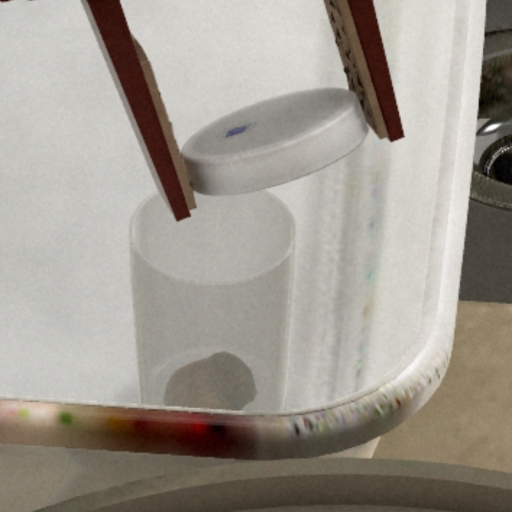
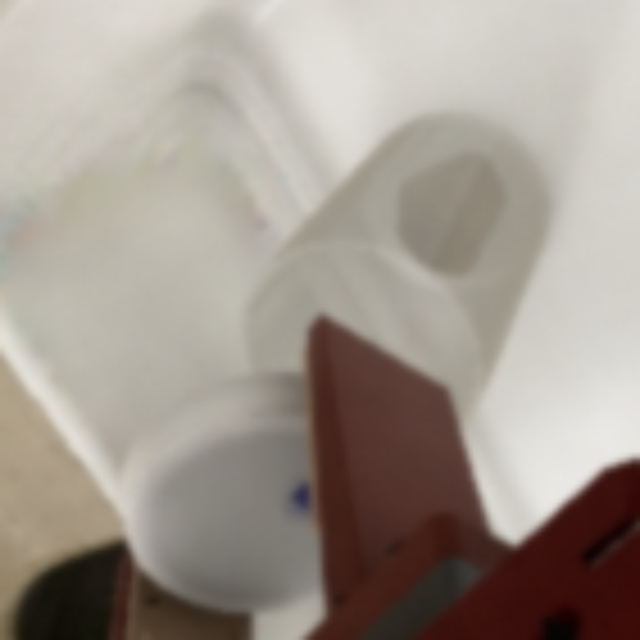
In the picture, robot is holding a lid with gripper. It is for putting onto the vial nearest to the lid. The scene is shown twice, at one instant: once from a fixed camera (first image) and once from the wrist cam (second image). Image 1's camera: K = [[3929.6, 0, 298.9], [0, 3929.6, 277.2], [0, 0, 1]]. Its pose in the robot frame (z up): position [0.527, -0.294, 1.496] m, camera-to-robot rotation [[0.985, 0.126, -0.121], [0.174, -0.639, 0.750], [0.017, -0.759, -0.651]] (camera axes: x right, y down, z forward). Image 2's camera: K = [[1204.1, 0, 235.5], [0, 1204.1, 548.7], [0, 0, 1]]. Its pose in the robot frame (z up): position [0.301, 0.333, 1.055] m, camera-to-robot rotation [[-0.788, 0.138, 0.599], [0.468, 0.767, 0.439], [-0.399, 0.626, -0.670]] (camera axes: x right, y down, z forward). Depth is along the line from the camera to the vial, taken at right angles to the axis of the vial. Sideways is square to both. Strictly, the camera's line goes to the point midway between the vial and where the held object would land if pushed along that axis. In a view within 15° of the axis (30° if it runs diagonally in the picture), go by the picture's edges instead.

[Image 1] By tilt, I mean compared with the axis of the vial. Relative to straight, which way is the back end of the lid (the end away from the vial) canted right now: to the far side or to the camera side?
Far side
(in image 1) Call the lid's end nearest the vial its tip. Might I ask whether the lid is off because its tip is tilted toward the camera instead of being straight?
Yes
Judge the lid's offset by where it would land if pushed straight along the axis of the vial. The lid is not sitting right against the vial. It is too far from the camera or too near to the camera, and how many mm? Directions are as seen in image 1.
Too far from the camera, by 5.3 mm.
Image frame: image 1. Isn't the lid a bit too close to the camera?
No
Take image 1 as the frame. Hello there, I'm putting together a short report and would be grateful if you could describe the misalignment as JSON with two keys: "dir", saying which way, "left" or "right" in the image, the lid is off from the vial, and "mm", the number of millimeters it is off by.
{"dir": "right", "mm": 15.5}
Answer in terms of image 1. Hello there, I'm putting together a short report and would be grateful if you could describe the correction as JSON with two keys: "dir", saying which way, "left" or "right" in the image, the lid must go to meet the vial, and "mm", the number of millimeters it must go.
{"dir": "left", "mm": 15.5}
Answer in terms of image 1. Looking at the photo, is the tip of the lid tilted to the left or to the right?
To the right.
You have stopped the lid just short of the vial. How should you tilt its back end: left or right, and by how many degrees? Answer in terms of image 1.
Right, 18°
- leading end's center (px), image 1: (279, 158)
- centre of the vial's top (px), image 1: (212, 229)
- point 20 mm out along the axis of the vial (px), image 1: (213, 162)
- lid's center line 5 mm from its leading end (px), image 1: (273, 138)
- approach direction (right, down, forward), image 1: [-0.02, 0.76, 0.65]
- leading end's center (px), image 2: (263, 481)
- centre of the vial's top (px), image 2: (357, 358)
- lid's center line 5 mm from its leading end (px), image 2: (266, 504)
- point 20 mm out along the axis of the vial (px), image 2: (310, 431)
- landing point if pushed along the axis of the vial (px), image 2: (303, 419)
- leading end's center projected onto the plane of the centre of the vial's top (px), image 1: (278, 215)
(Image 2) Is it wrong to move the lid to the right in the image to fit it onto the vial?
No
